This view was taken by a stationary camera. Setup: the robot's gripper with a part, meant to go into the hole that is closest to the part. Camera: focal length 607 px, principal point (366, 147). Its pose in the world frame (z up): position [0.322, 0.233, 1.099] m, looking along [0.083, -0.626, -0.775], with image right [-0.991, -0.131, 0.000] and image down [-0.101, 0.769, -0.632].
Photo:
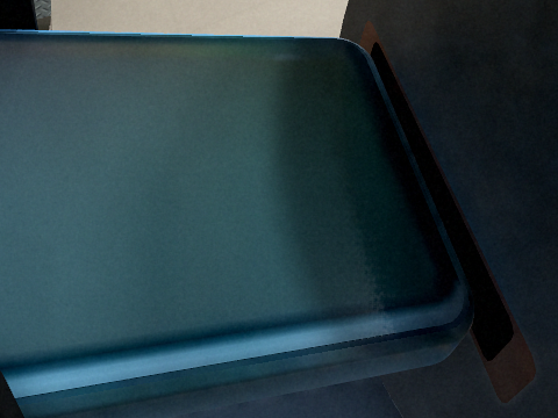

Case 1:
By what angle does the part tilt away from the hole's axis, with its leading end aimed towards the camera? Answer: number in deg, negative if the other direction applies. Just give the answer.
1.1
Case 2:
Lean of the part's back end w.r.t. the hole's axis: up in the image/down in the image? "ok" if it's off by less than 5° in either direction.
ok
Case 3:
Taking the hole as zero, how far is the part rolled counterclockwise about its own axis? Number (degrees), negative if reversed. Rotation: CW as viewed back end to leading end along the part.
-0.4
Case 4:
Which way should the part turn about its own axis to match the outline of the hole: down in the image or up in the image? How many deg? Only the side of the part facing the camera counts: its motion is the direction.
up, 0.4°
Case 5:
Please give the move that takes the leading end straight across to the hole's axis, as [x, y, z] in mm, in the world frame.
[0.4, 0.3, -1.7]
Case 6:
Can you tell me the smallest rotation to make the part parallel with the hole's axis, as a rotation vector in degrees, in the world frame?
[0, -1, 1]
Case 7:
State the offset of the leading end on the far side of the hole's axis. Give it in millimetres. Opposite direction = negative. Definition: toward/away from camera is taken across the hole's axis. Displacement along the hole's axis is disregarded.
-1.3
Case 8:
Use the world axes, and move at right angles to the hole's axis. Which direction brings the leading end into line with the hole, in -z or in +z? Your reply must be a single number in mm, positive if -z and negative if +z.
1.7
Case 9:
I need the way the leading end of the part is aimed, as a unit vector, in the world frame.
[-0.89, -0.39, -0.26]
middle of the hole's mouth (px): (423, 176)
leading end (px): (409, 173)
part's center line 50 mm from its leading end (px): (182, 188)
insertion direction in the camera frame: [0.92, -0.05, 0.39]
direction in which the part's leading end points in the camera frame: [0.93, -0.04, 0.37]
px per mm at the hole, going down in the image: 4.3
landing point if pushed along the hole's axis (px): (425, 171)
